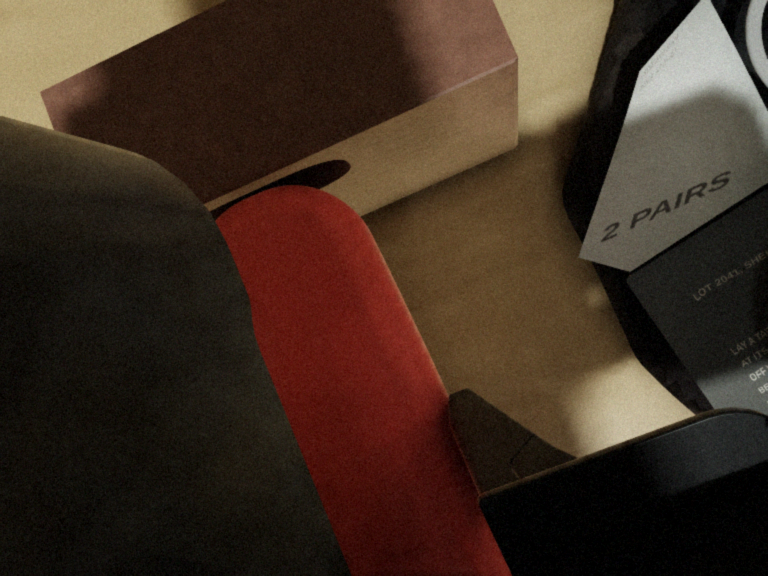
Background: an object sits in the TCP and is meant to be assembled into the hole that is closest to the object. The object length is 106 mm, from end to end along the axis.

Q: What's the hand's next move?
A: Swing the object's rear end 3° farther from the camera, pivoting on its leading end. Shift the object 2 mm right and 16 mm farther from the camera. Then push it straight in.
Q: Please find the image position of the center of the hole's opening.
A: [270, 198]
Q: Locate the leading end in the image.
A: [261, 197]
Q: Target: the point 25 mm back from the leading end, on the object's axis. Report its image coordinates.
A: [305, 317]
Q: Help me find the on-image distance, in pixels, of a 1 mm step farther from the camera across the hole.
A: 1.2
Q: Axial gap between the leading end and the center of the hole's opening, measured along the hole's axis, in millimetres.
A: 3 mm
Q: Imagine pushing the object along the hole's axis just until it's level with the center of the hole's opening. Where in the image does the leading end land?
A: [255, 182]
